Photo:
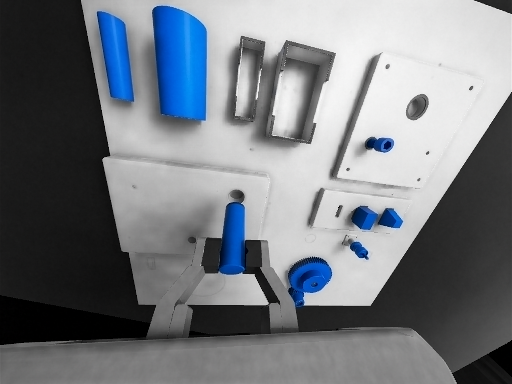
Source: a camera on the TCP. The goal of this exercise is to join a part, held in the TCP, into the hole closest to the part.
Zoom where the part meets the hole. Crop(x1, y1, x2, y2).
crop(160, 170, 310, 320)
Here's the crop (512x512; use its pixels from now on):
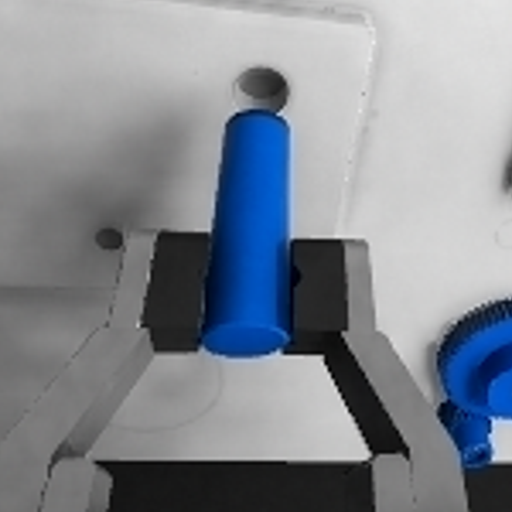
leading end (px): (257, 129)
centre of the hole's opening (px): (260, 93)
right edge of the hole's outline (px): (288, 94)
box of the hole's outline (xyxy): [232, 67, 288, 118]
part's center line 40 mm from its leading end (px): (247, 291)
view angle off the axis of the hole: 25°
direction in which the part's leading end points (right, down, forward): [-0.05, -0.69, 0.72]
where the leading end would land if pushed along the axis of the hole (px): (260, 78)
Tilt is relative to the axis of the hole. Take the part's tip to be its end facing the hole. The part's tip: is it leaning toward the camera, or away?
toward
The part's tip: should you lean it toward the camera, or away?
away
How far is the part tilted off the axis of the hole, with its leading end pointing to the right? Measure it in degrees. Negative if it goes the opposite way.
0
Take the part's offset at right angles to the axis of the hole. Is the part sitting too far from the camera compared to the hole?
No
